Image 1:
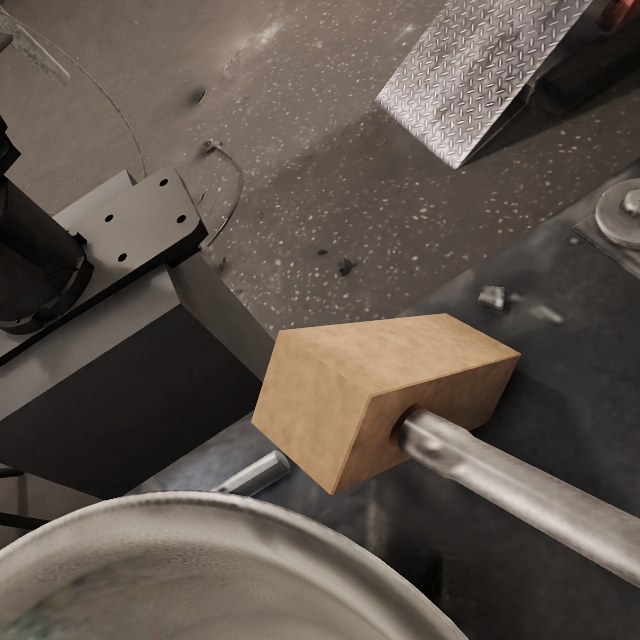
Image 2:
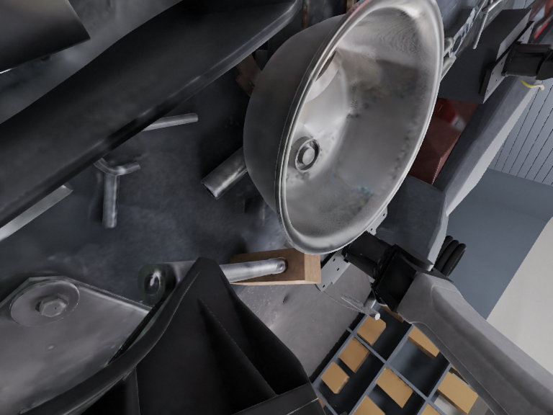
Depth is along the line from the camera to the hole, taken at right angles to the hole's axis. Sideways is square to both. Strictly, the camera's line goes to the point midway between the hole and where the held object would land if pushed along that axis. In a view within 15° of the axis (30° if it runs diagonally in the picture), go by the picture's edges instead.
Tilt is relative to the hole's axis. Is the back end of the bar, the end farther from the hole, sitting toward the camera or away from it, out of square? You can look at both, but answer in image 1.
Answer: Toward the camera
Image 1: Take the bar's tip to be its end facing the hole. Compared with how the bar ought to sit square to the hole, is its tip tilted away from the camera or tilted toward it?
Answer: Away from the camera
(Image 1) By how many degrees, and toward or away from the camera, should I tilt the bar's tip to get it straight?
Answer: 12 degrees, toward the camera.
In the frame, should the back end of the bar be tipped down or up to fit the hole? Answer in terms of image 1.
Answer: down
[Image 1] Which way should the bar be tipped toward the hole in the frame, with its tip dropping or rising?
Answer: rising
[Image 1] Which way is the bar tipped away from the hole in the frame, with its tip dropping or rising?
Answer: dropping
